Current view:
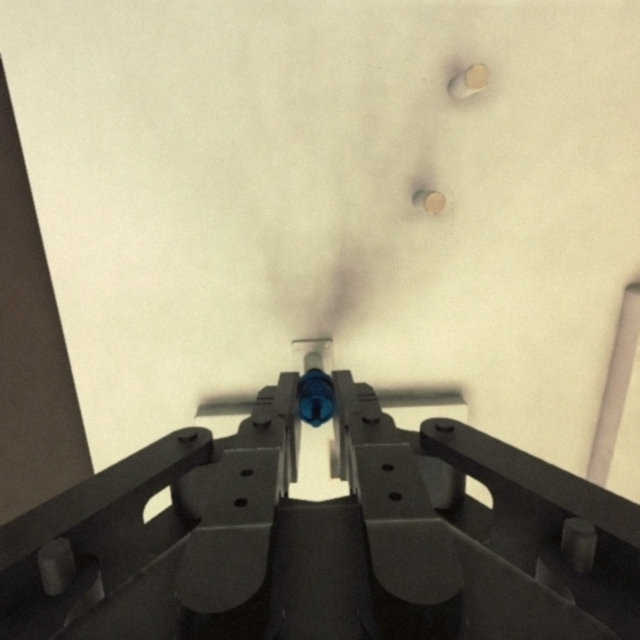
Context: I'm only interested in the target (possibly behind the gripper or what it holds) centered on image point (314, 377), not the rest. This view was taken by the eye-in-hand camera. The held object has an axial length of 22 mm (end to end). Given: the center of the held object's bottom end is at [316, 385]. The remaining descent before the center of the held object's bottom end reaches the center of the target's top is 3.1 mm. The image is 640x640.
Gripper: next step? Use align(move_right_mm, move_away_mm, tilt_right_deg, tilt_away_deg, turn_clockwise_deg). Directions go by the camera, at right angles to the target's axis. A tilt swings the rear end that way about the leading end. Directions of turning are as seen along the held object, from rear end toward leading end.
align(-0.3, -2.0, 2, -9, 0)
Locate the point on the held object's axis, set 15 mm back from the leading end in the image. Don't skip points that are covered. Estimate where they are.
[316, 410]
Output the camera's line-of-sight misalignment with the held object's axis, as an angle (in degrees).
36
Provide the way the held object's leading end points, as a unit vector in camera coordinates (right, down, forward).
[-0.02, -0.46, 0.89]
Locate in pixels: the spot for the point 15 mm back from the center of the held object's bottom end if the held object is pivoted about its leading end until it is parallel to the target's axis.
[317, 405]
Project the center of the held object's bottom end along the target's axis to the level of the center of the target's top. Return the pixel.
[315, 381]
